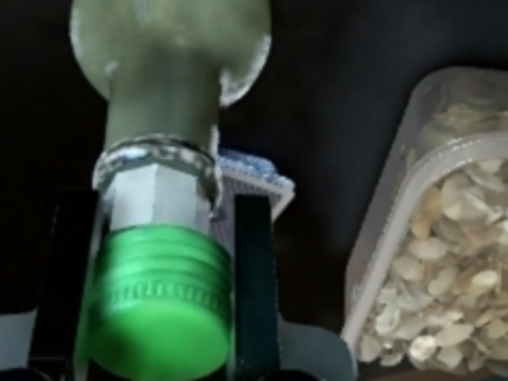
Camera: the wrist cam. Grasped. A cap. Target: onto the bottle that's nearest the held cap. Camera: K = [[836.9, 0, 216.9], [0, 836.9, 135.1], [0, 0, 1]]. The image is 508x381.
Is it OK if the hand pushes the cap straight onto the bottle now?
Not yet. Move the cap 2 mm left. Then push it straight on.
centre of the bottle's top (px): [151, 259]
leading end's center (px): [164, 265]
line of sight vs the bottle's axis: 52.4 degrees
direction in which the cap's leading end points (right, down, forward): [-0.01, -0.69, 0.72]
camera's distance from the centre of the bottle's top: 15.3 cm
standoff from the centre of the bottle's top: 1 mm
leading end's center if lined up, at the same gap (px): [150, 264]
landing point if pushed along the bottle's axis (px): [164, 260]
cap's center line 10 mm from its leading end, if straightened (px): [160, 312]
